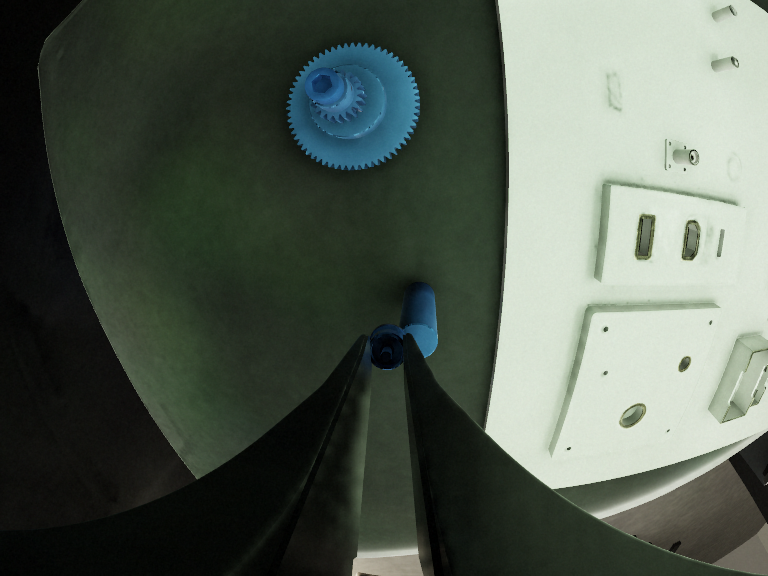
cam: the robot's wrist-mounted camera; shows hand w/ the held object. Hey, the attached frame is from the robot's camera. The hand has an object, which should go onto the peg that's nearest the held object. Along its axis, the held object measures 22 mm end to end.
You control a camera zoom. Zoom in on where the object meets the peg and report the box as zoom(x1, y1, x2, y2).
zoom(320, 280, 460, 420)
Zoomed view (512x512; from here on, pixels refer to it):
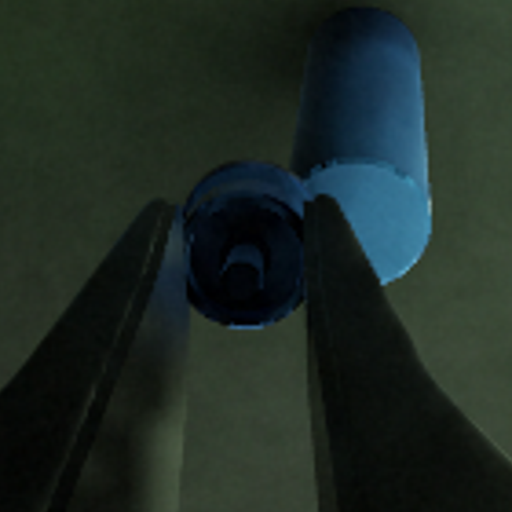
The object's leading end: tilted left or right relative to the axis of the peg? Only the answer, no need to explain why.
left
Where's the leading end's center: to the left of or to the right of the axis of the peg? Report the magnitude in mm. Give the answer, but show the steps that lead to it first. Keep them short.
Leading end at (250, 225), peg at (355, 226)
Gap along the axis ≈ 3.2 mm
Pushed straight on, it lands at (253, 211)
Its miss has a component of 103.3 px left
Scale that way ≈ 9.46 px/mm
Offset = 103.3 / 9.46 = 10.9 mm
Answer: left, 10.9 mm
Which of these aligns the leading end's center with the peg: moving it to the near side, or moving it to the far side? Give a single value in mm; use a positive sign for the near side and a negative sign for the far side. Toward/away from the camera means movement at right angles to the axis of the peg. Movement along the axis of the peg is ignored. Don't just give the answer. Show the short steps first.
Leading end at (250, 225), peg at (355, 226)
Gap along the axis ≈ 3.2 mm
Pushed straight on, it lands at (253, 211)
Its miss has a component of 3.0 px to the near side
Scale that way ≈ 8.27 px/mm
Offset = 3.0 / 8.27 = 0.4 mm
Answer: -0.4
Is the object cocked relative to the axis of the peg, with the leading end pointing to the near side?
no
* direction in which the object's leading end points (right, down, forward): [0.05, -0.07, 1.00]
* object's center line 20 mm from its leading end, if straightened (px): (228, 332)
